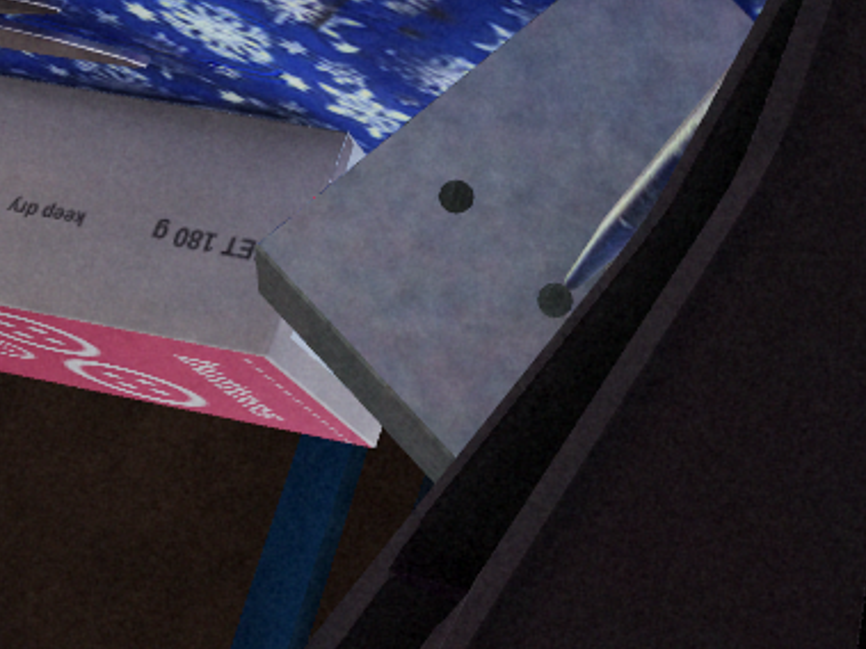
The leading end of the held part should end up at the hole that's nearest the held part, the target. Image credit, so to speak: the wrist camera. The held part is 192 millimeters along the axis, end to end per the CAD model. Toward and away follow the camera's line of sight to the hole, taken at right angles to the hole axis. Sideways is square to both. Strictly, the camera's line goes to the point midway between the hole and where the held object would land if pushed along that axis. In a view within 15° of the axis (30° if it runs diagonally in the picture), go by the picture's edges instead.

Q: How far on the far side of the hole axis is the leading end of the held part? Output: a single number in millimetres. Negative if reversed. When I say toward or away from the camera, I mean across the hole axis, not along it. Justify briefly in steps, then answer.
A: Leading end at [570, 284], hole at [555, 300]
Gap along the axis ≈ 2.4 mm
Pushed straight in, it lands at [568, 288]
Its miss has a component of 16.3 px away from the camera
Scale that way ≈ 6.7 px/mm
Offset = 16.3 / 6.7 = 2.4 mm
Answer: +2.4

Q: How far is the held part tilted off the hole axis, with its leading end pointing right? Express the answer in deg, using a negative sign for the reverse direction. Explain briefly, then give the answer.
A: Leading end at [570, 284]
50 mm back along its center line: [659, 184]
If it were straight, that would be at [636, 176]
The difference has a component of 23.5 px right
At about 8.59 px/mm, that's 23.5 / 8.59 = 2.7 mm
Its rear end leans asin(2.7 / 50) = 3° that way, so its leading end points left
Answer: -3
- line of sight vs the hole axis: 16 degrees
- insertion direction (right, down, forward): [-0.23, 0.40, 0.89]
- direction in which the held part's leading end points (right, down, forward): [-0.29, 0.38, 0.88]
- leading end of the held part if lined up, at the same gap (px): [557, 296]
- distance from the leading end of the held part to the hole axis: 2.5 mm
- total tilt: 3 degrees
